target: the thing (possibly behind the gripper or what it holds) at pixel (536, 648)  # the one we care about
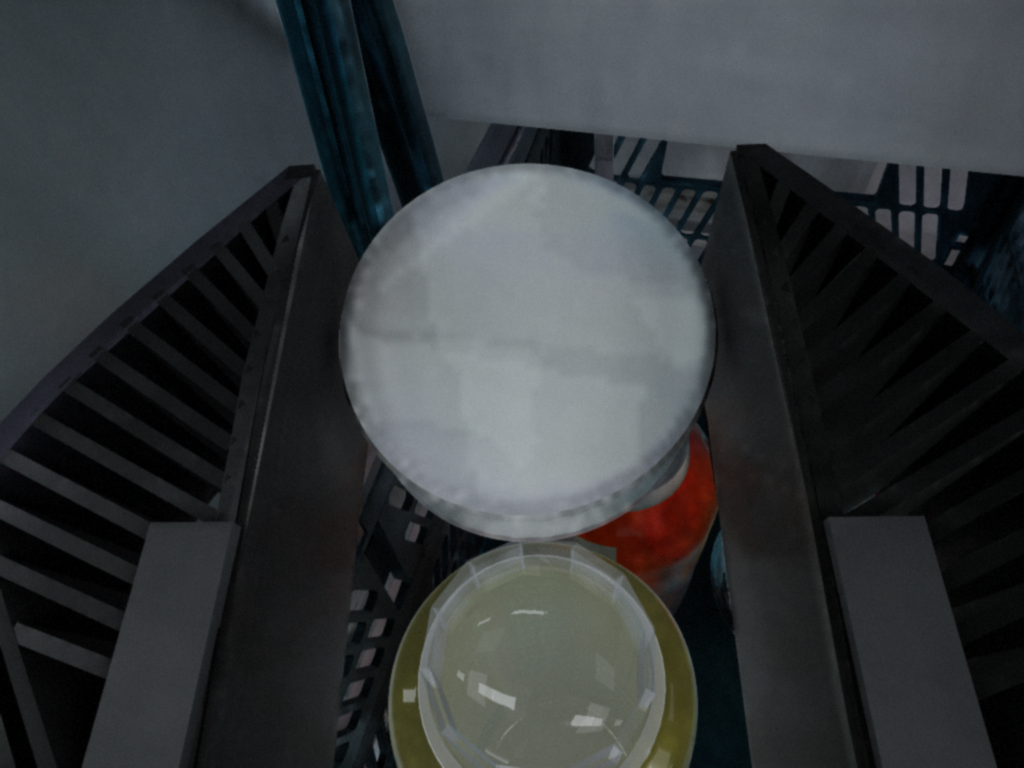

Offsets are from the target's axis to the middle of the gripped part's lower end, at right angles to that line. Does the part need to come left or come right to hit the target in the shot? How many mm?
Left, 2.6 mm
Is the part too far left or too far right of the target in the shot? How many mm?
Right, 2.6 mm
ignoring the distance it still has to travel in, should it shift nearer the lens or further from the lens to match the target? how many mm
nearer the lens, 22.7 mm
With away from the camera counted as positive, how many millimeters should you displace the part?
-22.7 mm
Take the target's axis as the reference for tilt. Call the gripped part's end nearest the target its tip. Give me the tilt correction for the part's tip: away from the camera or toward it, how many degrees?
Toward the camera, 16°
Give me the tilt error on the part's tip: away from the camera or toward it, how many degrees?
Away from the camera, 16°
